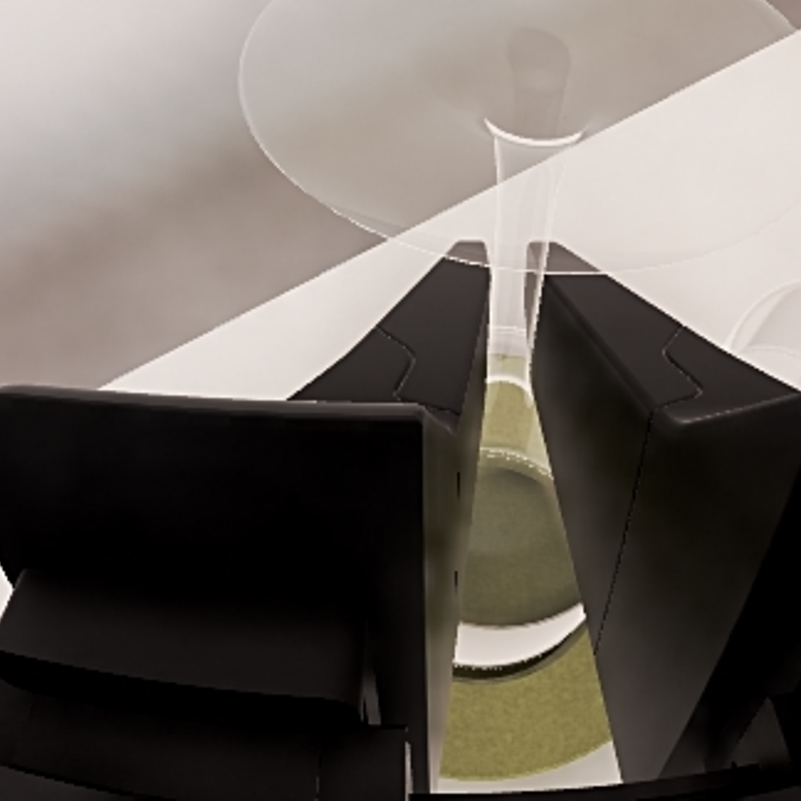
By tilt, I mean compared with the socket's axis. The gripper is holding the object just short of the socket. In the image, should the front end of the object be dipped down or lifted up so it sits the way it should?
up

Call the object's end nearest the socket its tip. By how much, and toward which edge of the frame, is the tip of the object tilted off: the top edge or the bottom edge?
13° toward the bottom edge

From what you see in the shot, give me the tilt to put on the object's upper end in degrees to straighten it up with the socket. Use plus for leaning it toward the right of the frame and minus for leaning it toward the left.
-2°
